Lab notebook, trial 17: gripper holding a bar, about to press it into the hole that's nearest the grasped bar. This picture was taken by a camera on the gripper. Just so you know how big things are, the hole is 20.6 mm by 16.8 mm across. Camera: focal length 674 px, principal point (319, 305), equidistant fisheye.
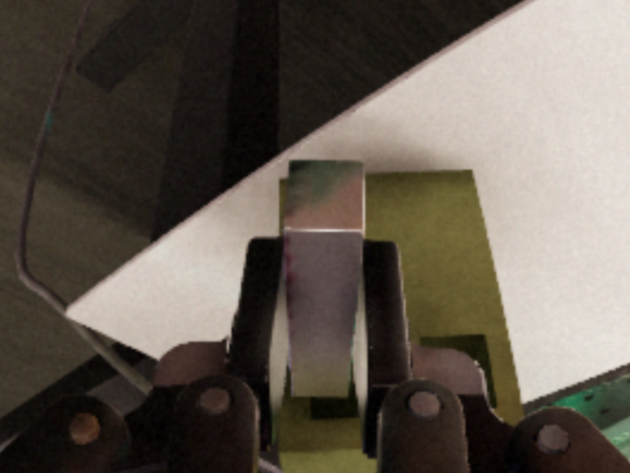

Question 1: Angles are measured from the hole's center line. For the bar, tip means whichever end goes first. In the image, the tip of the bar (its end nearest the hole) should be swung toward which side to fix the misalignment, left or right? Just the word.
right
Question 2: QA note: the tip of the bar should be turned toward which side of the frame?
Right
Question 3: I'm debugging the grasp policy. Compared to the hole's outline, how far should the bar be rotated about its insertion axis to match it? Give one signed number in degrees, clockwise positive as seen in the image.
-4°
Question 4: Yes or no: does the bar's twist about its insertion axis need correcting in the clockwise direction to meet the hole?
No
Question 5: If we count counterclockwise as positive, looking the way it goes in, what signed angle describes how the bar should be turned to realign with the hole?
4°
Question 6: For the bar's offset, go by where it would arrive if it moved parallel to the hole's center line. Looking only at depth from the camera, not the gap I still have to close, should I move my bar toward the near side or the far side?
Toward the near side.
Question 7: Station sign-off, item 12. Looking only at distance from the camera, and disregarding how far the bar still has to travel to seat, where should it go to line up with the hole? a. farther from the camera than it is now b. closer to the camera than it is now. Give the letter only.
b
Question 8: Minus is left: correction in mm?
4 mm
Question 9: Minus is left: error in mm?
-4 mm
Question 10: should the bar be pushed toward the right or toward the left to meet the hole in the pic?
toward the right
